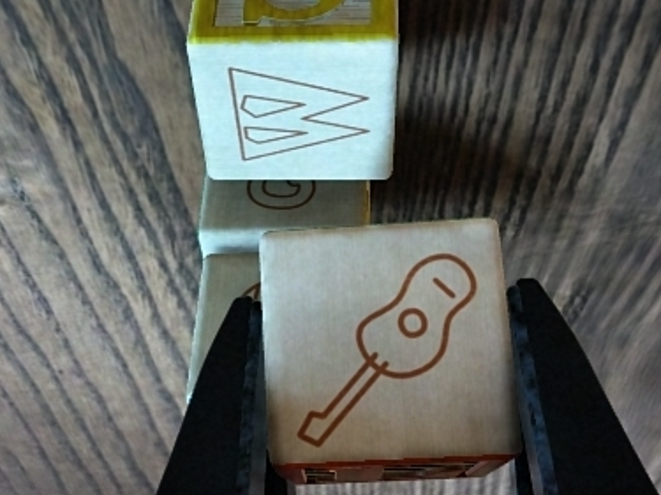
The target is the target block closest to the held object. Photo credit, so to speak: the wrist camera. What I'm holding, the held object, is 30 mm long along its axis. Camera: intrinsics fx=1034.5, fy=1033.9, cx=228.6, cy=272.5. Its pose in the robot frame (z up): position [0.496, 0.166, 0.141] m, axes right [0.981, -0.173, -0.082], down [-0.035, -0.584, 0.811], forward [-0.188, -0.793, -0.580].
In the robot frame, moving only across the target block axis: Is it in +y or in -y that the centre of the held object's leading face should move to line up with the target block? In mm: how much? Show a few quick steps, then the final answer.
Move right ≈ -11.8 mm, along [0.99, -0.11, 0.00]
Move away from the camera ≈ -3.0 mm, along [-0.11, -0.99, 0.00]
y: -11.8 × -0.11 + -3.0 × -0.99 = 4.3 mm
Final answer: +y, 4.3 mm
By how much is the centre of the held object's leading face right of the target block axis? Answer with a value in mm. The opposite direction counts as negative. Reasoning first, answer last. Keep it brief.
Leading end at (373, 255), target block at (295, 118)
Gap along the axis ≈ 23.0 mm
Pushed straight on, it lands at (373, 133)
Its miss has a component of 78.9 px right
Scale that way ≈ 6.66 px/mm
Offset = 78.9 / 6.66 = 11.8 mm
Final answer: 11.8
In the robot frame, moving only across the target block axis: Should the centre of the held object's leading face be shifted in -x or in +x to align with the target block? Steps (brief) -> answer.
Move right ≈ -11.8 mm, along [0.99, -0.11, 0.00]
Move away from the camera ≈ -3.0 mm, along [-0.11, -0.99, 0.00]
x: -11.8 × 0.99 + -3.0 × -0.11 = -11.4 mm
Final answer: -x
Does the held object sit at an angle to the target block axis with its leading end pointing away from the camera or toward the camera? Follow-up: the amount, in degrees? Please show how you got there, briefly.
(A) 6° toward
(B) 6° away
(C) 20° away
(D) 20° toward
If it were straight, the held object would be seen about 53° from end-on
It's seen about 73° from end-on
Its back end leans 73 - 53 = 20° away from the camera, so its leading end points toward the camera
Final answer: D
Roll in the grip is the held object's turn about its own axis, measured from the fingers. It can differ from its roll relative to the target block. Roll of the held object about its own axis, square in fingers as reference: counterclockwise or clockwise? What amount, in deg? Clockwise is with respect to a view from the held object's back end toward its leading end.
clockwise, 5°
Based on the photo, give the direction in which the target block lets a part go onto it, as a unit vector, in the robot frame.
[0.00, 0.00, -1.00]
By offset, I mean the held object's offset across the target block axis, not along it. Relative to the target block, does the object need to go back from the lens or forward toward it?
Forward toward the lens, 3.0 mm.
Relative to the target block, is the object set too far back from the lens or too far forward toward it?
Too far back from the lens, 3.0 mm.
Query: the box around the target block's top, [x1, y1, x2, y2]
[183, 40, 399, 183]
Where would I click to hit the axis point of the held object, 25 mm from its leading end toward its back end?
(387, 436)
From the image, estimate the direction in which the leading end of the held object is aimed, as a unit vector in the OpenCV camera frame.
[-0.03, -0.96, 0.28]
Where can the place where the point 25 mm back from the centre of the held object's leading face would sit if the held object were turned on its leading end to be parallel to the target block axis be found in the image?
(372, 415)
